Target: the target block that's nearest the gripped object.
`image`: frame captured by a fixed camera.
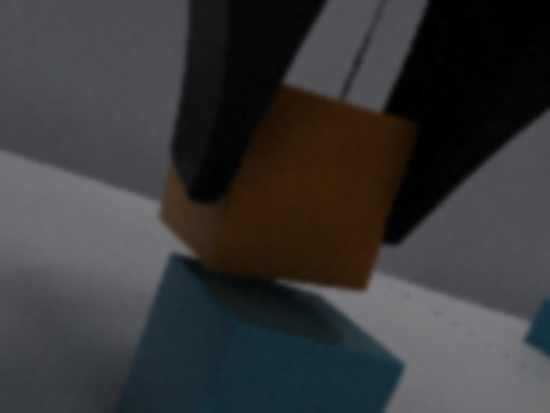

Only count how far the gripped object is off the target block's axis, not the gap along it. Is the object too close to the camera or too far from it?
Too far
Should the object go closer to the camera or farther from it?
Closer
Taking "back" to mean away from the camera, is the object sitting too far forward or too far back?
too far back
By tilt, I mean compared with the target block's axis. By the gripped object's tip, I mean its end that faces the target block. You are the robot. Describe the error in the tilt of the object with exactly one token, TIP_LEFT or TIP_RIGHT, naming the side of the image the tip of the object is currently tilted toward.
TIP_RIGHT
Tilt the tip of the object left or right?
Left
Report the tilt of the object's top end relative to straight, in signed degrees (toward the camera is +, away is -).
+4°
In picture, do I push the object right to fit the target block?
Yes
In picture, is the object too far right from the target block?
No
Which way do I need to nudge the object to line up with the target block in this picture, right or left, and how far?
Right, 9.9 mm
